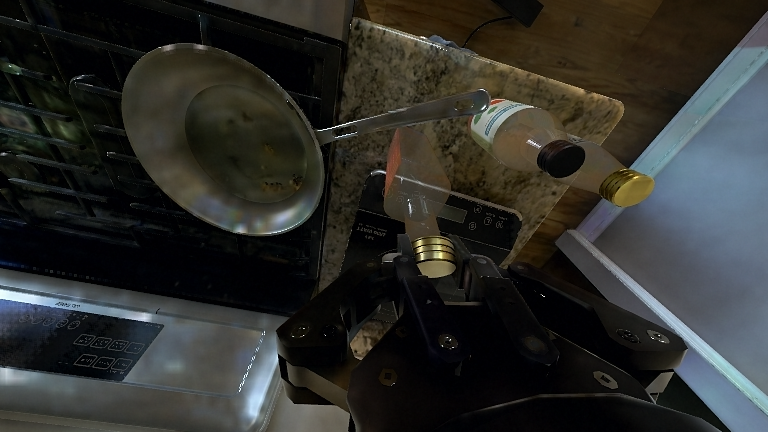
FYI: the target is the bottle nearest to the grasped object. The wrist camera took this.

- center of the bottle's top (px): (423, 242)
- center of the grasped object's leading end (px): (430, 246)
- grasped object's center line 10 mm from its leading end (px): (431, 260)
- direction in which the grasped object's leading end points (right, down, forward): [0.01, -0.82, 0.58]
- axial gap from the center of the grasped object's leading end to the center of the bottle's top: 6 mm
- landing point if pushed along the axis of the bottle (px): (428, 241)
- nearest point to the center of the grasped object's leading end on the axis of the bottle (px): (424, 247)
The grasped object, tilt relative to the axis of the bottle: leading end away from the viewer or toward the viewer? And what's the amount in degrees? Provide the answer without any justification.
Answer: 21.5 deg toward
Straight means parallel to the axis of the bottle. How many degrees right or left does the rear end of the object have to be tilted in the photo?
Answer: 3.7° right.
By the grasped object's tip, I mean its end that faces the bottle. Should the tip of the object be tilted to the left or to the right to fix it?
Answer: The tip should be tilted to the left.
